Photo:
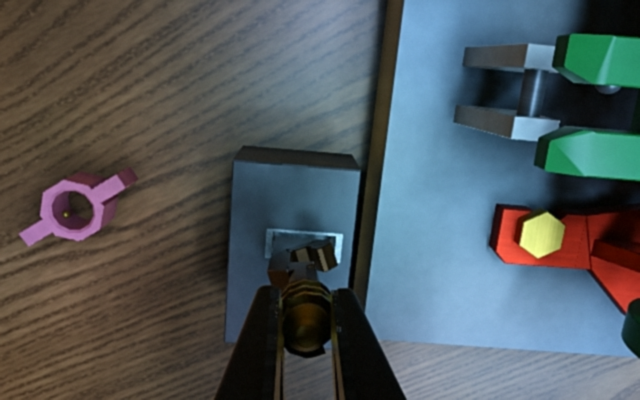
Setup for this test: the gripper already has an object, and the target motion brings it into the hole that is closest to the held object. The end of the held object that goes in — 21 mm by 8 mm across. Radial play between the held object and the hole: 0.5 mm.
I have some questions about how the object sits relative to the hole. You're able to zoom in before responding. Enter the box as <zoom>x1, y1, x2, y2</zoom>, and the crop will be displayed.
<zoom>170, 170, 400, 400</zoom>
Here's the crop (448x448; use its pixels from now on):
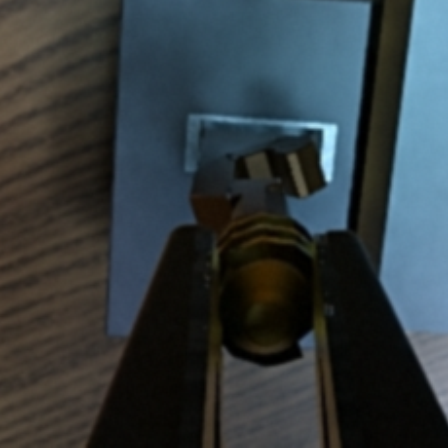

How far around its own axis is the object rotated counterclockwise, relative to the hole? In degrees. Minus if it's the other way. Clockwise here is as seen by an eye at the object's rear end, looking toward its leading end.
22

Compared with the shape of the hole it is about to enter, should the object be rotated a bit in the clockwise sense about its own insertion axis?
Yes

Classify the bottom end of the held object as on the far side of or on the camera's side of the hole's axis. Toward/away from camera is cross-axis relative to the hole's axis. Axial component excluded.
far side

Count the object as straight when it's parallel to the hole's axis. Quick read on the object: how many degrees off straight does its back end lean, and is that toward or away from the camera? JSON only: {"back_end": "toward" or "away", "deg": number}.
{"back_end": "toward", "deg": 8}

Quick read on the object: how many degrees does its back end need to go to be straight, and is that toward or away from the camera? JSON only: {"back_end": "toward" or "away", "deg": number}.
{"back_end": "away", "deg": 8}

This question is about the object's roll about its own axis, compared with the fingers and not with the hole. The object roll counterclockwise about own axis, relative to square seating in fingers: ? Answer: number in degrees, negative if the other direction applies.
15
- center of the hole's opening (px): (260, 148)
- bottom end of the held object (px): (260, 166)
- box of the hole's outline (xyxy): [197, 119, 324, 176]
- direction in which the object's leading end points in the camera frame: [-0.04, -0.11, 0.99]
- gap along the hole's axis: 1 mm
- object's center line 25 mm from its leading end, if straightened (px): (260, 224)
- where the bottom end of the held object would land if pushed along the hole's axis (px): (260, 164)
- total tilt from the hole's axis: 8 degrees
